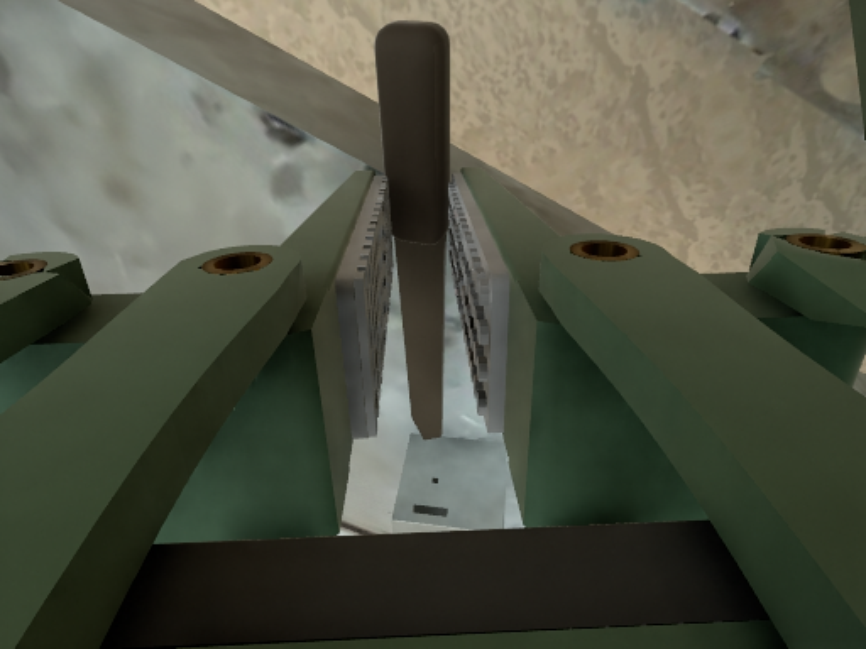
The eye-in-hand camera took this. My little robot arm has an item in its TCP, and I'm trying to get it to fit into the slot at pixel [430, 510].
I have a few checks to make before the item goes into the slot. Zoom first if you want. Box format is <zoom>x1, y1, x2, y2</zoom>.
<zoom>340, 340, 540, 540</zoom>
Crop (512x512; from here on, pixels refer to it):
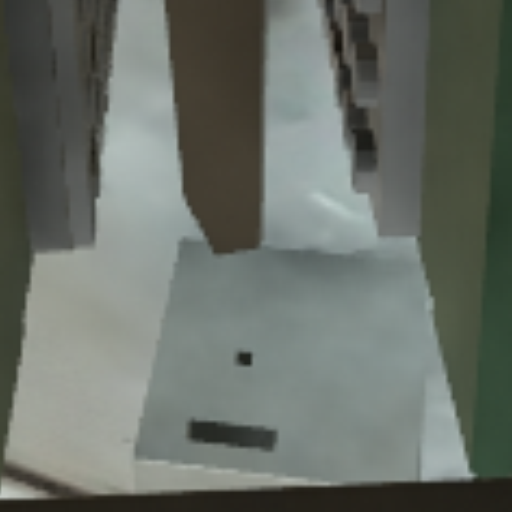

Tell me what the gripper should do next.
Turn the item 11° counterclockwise, as seen from its rear end. Move the item 10.0 mm towards the camera. Then push it straight in.

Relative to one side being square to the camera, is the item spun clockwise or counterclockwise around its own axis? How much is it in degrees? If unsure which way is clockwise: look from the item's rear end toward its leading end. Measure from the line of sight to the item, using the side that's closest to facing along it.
Clockwise, 21°

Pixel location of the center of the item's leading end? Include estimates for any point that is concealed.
[223, 253]

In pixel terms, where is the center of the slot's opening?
[231, 434]

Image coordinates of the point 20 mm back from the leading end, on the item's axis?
[219, 147]

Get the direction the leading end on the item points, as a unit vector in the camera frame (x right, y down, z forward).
[0.02, 0.78, 0.63]

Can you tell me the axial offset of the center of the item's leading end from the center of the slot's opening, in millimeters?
27.0 mm

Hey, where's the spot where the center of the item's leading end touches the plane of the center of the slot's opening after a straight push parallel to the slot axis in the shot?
[228, 371]
